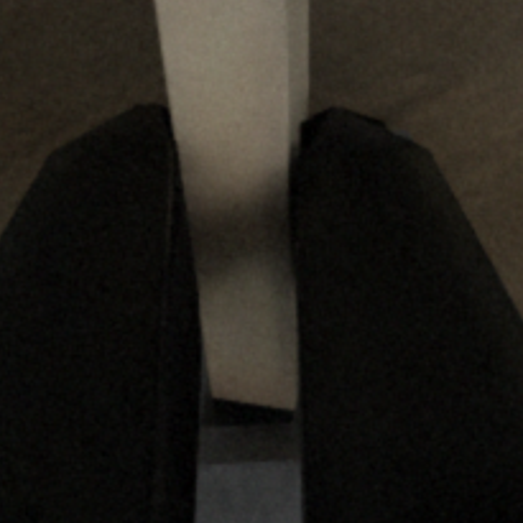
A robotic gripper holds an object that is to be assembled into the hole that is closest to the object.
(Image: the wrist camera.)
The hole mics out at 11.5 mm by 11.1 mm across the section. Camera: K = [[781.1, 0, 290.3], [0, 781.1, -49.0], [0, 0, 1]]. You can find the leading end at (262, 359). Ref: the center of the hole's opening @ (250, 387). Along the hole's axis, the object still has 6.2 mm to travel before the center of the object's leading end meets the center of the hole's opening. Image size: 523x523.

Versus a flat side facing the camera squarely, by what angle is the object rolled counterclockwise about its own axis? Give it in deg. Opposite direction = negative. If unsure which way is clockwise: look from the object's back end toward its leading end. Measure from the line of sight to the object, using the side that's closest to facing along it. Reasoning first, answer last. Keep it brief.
Across its leading end, its midline runs from (220, 353) to (304, 366)
Square to the camera, that would run from (219, 364) to (304, 355)
So it's rolled about 15° clockwise
=> -15
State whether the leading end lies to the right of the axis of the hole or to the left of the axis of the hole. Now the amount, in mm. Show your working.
Leading end at (262, 359), hole at (250, 387)
Gap along the axis ≈ 6.2 mm
Pushed straight in, it lands at (265, 402)
Its miss has a component of 14.2 px right
Scale that way ≈ 8.13 px/mm
Offset = 14.2 / 8.13 = 1.7 mm
=> right, 1.7 mm
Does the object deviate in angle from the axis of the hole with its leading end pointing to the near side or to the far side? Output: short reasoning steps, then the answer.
If it were straight, the object would be seen about 49° from end-on
It's seen about 28° from end-on
Its back end leans 49 - 28 = 21° to the near side, so its leading end points to the far side
=> far side
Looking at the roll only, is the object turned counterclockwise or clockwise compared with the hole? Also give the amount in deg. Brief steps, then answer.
Across its leading end, its midline runs from (220, 353) to (304, 366)
Matched to the hole, that would run from (219, 361) to (304, 358)
So it's rolled about 11° clockwise
=> clockwise, 11°
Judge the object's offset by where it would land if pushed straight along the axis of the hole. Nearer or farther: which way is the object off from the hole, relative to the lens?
Nearer
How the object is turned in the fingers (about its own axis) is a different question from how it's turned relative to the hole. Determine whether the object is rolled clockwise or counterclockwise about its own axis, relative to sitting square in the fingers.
clockwise
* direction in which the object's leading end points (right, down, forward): [0.02, 0.83, 0.56]
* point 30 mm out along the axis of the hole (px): (233, 171)
